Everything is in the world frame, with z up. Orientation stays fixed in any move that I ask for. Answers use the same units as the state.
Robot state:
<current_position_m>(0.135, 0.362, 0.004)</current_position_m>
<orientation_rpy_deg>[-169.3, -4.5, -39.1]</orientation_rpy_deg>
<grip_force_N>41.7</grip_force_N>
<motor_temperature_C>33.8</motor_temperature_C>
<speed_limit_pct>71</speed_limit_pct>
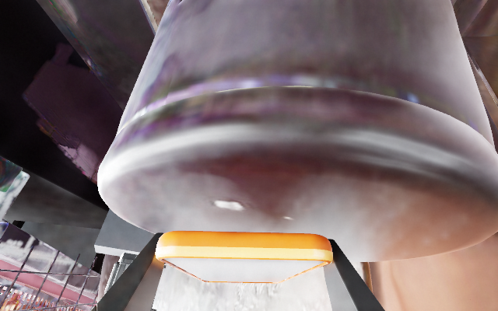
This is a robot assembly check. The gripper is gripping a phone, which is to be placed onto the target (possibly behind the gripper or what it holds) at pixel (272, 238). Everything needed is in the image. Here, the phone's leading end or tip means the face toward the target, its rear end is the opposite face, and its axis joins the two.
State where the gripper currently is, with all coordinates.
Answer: (0.135, 0.362, 0.004)
